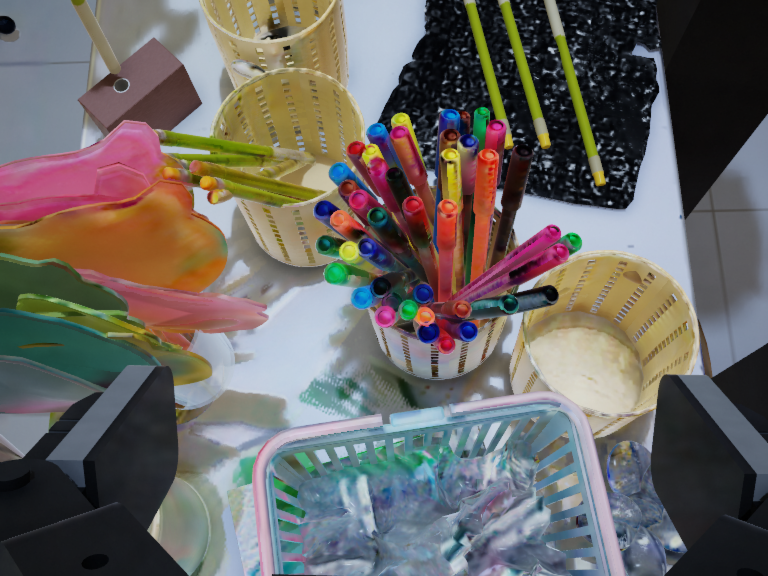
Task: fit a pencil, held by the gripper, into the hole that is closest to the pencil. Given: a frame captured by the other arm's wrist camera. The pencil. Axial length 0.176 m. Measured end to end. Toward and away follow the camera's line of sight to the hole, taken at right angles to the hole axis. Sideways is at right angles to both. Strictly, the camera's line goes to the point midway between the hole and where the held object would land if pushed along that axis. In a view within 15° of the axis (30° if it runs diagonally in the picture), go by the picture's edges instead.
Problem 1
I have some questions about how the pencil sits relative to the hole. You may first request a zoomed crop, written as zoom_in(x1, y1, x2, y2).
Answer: zoom_in(60, 20, 160, 120)
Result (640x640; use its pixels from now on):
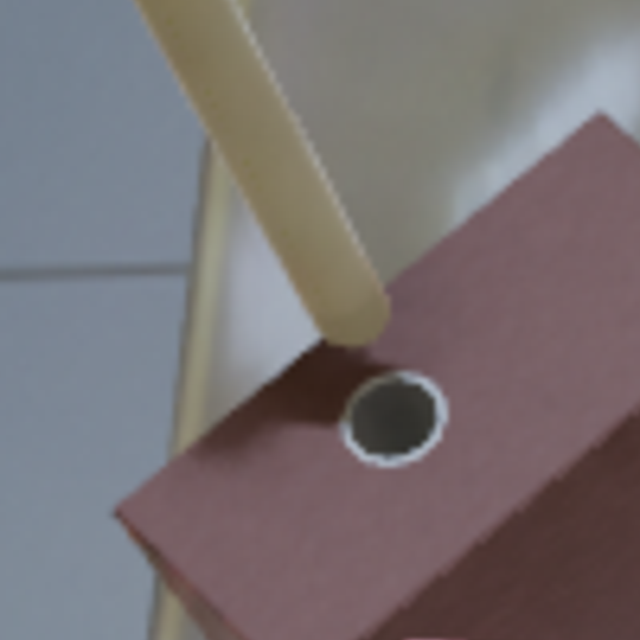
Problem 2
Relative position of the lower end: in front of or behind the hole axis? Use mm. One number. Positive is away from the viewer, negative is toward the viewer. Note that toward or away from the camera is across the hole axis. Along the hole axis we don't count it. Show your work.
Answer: Lower end at x=358, y=325, hole at x=393, y=419
Gap along the axis ≈ 11.4 mm
Pushed straight in, it lands at x=398, y=389
Its miss has a component of 23.2 px away from the viewer
Scale that way ≈ 8.64 px/mm
Offset = 23.2 / 8.64 = 2.7 mm
Answer: 2.7
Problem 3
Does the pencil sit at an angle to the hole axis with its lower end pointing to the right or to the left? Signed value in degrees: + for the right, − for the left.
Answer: -3
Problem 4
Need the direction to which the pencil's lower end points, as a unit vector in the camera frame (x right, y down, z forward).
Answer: [0.03, 0.38, 0.93]
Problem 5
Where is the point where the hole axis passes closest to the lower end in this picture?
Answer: x=353, y=354
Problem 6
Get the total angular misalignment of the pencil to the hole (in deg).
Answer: 4°
